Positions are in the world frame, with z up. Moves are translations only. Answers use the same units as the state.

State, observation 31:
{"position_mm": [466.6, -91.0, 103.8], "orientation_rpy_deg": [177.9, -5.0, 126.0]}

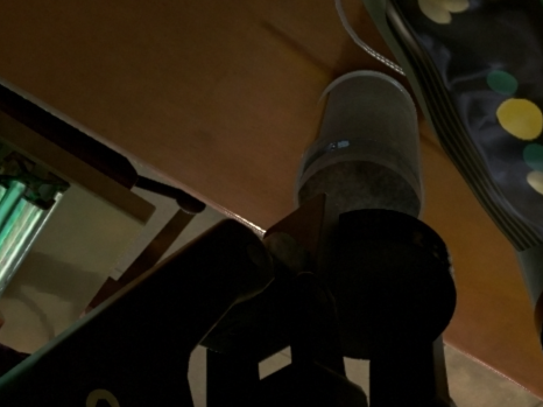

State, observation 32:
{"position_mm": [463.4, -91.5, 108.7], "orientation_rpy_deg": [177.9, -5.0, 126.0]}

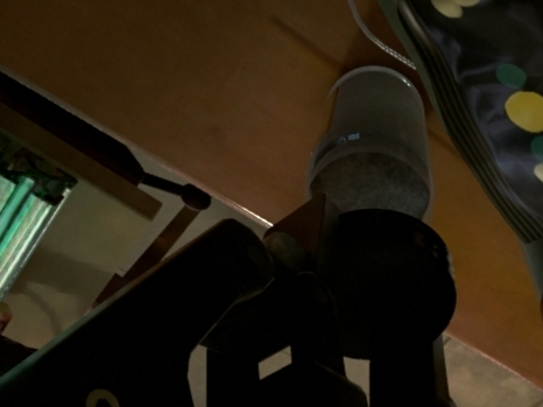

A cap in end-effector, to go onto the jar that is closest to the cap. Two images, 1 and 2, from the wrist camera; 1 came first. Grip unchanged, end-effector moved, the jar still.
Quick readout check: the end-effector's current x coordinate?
463.4 mm
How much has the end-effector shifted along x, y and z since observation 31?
[-3.2, -0.5, 4.9]
